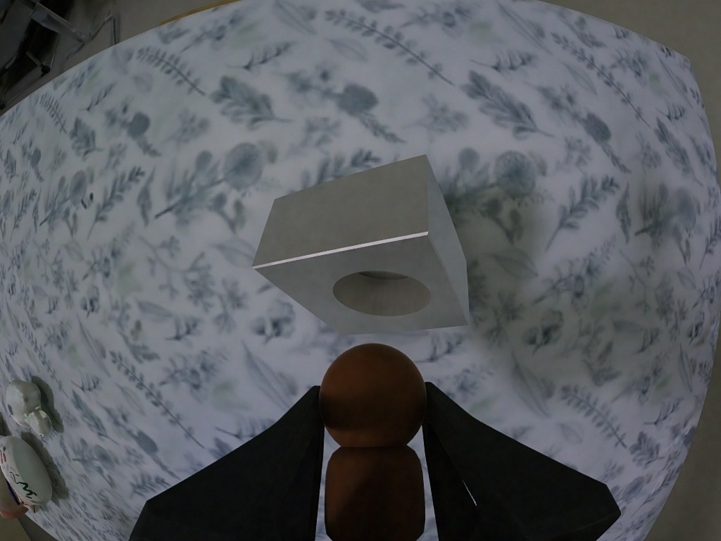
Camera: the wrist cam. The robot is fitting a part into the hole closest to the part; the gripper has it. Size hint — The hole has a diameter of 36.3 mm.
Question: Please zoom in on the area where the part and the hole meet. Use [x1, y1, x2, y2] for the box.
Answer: [140, 141, 540, 541]
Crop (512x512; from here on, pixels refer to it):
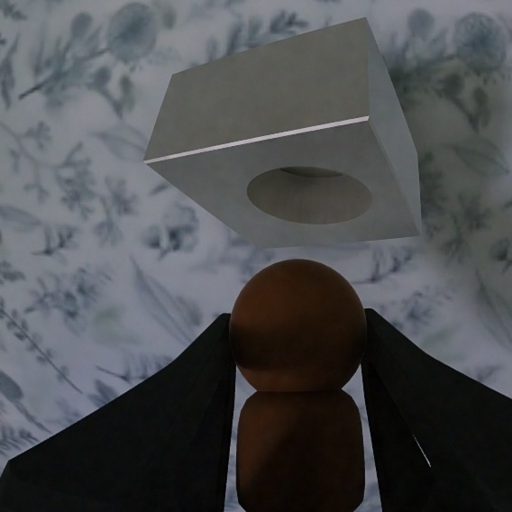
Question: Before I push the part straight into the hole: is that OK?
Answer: No. Tilt the part's back end 7 degrees to the left, pivoting on its leading end. Move the part 2.0 mm to the right and 1.6 mm nearer to the camera. Then guide it straight in.
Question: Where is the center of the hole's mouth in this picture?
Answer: [309, 199]
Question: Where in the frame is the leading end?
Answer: [296, 261]
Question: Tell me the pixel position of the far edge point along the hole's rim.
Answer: [306, 223]
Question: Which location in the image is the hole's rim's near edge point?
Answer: [312, 166]
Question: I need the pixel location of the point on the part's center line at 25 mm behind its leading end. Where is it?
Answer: [298, 352]
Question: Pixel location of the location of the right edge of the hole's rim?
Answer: [371, 204]
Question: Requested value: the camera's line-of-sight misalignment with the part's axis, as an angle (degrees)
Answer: 74 degrees
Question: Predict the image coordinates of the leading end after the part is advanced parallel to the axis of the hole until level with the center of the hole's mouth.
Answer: [302, 201]
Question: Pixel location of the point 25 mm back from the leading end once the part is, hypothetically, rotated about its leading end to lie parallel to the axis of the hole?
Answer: [286, 351]
